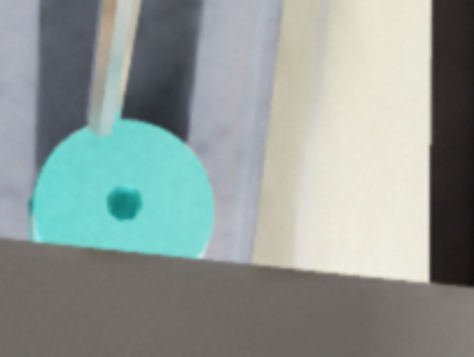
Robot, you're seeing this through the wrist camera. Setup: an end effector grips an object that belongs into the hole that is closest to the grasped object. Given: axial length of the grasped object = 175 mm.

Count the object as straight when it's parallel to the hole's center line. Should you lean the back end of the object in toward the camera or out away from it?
away

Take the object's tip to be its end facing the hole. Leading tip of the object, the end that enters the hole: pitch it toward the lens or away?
Toward the lens

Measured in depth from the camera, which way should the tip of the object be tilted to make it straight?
Toward the camera

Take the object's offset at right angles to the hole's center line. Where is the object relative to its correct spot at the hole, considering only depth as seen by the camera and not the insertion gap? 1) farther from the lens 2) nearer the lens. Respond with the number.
1

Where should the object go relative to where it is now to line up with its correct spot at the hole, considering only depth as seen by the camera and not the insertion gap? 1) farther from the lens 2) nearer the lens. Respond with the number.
2

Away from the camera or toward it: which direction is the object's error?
Away from the camera.

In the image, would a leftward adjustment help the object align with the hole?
No

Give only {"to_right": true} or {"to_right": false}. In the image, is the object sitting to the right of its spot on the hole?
{"to_right": false}
